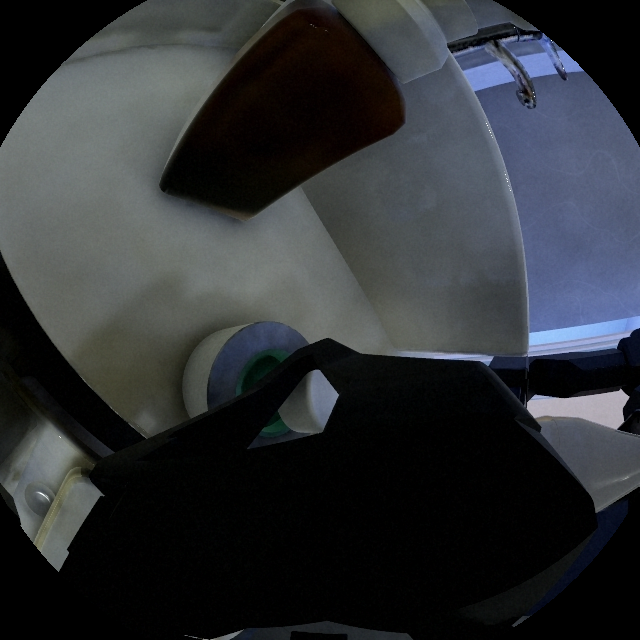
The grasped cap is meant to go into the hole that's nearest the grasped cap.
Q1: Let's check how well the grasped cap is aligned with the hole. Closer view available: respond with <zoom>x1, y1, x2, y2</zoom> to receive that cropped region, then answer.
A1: <zoom>210, 320, 370, 480</zoom>
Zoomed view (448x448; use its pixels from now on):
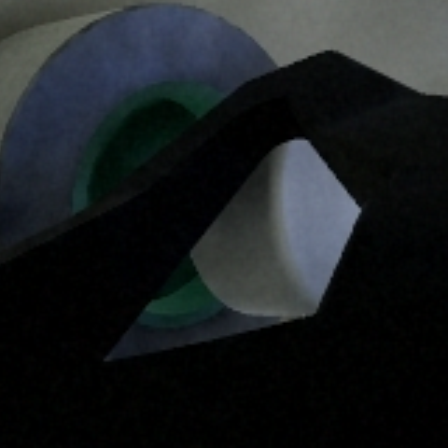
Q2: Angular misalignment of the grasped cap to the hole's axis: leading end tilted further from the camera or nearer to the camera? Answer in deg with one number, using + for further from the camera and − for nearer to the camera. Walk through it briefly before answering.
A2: Leading end at (256, 209)
10 mm back along its center line: (313, 204)
If it were straight, that would be at (307, 215)
The difference has a component of 5.5 px further from the camera
At about 4.94 px/mm, that's 5.5 / 4.94 = 1.1 mm
Its tail end leans asin(1.1 / 10) = 6° that way, so its leading end points nearer to the camera
Answer: -6
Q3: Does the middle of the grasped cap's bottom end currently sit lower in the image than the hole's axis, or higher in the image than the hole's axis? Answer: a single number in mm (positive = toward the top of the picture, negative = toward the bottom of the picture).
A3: 0.9
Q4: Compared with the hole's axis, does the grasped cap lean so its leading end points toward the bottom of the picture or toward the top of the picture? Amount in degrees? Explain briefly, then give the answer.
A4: Leading end at (256, 209)
10 mm back along its center line: (313, 204)
If it were straight, that would be at (307, 215)
The difference has a component of 11.6 px toward the top of the picture
At about 7.33 px/mm, that's 11.6 / 7.33 = 1.6 mm
Its tail end leans asin(1.6 / 10) = 9° that way, so its leading end points toward the bottom of the picture
Answer: Down, 9°
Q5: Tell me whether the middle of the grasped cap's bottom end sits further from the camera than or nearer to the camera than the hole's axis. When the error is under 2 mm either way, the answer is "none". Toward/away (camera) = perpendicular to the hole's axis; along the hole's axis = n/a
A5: Further
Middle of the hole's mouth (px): (183, 205)
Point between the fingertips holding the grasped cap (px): (341, 165)
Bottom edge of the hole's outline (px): (168, 314)
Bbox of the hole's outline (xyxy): [85, 93, 263, 314]
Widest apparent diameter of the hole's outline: 221 px
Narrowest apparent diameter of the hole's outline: 177 px
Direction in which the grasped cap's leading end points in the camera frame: [-0.82, 0.23, 0.52]
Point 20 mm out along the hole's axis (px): (281, 219)
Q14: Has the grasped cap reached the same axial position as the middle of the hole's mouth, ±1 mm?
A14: No
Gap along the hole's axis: 8.3 mm
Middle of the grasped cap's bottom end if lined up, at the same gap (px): (220, 211)
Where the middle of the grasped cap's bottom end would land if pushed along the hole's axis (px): (218, 204)
